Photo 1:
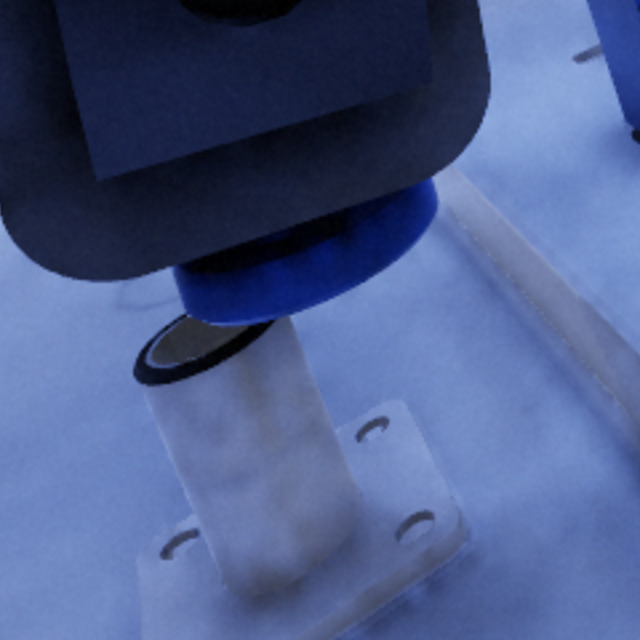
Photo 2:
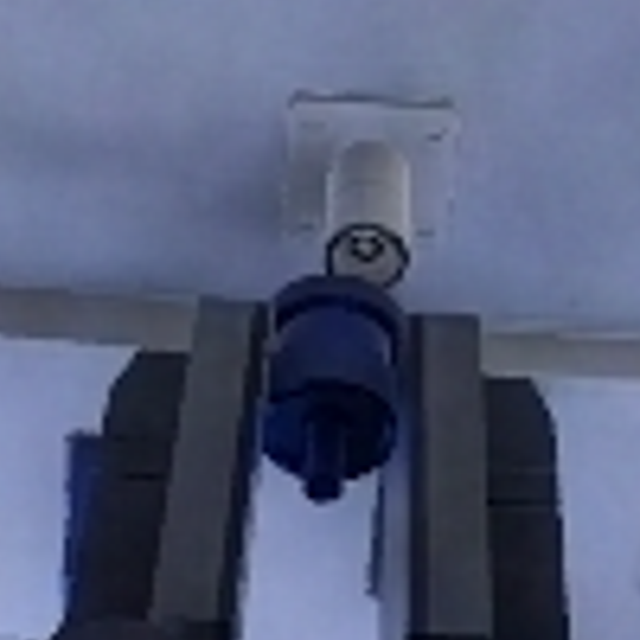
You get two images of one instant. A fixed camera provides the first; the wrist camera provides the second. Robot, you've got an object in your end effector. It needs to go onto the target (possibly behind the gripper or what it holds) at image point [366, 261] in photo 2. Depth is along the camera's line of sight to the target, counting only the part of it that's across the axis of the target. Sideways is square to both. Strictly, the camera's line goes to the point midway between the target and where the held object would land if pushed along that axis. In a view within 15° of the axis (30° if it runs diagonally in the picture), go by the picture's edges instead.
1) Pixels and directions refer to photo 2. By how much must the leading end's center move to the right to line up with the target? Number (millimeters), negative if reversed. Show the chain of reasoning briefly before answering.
Leading end at x=334, y=325, target at x=366, y=261
Gap along the axis ≈ 2.0 mm
Pushed straight on, it lands at x=334, y=313
Its miss has a component of 28.6 px to the left
Scale that way ≈ 10.16 px/mm
Offset = 28.6 / 10.16 = 2.8 mm
Final answer: +2.8
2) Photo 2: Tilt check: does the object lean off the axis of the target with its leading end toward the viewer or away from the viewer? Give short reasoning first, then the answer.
If it were straight, the object would be seen about 39° from end-on
It's seen about 42° from end-on
Its tail end leans 42 - 39 = 3° away from the viewer, so its leading end points toward the viewer
Final answer: Toward
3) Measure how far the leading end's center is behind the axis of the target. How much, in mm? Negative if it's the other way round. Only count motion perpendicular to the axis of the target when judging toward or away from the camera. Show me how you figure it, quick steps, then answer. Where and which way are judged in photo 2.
Photo 2: leading end at x=334, y=325, target at x=366, y=261
Photo 1: leading end at x=319, y=254, target at x=208, y=327
Let g be the gap along the axis, d the offset away from photo 2's camera, and s the offset to the right in photo 2
s ≈ -2.8 mm
In photo 2 it looks 6.5 mm out along the axis: 0.59 g + 0.8 d + 0.01 s = 6.5
In photo 1 it looks 0.7 mm out along the axis: 0.92 g - 0.01 d + 0.38 s = 0.7
Solving: g = 2.0 mm, d = 6.7 mm
Final answer: +6.7
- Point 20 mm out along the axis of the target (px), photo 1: x=83, y=22
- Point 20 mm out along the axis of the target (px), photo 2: x=360, y=394
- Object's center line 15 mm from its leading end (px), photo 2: x=326, y=433
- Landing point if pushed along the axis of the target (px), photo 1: x=330, y=283
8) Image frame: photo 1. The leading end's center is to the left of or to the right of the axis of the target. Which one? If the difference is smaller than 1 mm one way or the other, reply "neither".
Right
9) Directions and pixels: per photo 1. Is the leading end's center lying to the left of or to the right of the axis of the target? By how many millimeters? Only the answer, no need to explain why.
6.7 mm right
